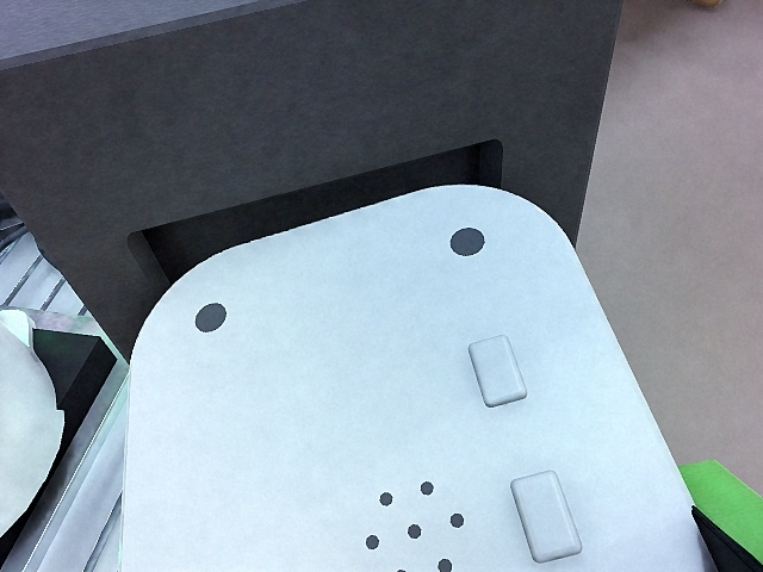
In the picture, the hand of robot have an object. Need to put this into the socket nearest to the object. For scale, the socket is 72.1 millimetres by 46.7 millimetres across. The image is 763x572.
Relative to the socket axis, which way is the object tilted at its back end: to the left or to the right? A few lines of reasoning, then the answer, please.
Leading end at [357, 281]
50 mm back along its center line: [408, 529]
If it were straight, that would be at [435, 511]
The difference has a component of 31.5 px to the left
At about 6.36 px/mm, that's 31.5 / 6.36 = 5.0 mm
Its back end leans asin(5.0 / 50) = 6° that way, so its leading end points to the right
So: Left
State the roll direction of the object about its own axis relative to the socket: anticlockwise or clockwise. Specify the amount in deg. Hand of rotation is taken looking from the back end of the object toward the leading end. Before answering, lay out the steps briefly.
Across its leading end, its midline runs from [246, 314] to [470, 248]
Matched to the socket, that would run from [241, 304] to [471, 258]
So it's rolled about 9° anticlockwise
So: Anticlockwise, 9°
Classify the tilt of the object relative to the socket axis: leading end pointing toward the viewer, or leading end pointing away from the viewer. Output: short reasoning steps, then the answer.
If it were straight, the object would be seen about 49° from end-on
It's seen about 54° from end-on
Its back end leans 54 - 49 = 5° away from the viewer, so its leading end points toward the viewer
So: Toward
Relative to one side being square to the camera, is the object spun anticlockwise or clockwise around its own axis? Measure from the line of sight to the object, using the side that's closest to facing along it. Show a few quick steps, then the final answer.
Across its leading end, its midline runs from [246, 314] to [470, 248]
Square to the camera, that would run from [241, 305] to [471, 258]
So it's rolled about 8° anticlockwise
So: Anticlockwise
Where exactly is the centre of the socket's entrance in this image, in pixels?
[338, 269]
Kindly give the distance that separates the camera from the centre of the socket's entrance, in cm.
13.2 cm
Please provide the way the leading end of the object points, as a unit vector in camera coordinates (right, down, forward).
[-0.19, -0.80, 0.57]
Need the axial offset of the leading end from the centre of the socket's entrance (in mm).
4.8 mm
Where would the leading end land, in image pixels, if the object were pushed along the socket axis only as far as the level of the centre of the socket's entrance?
[351, 265]
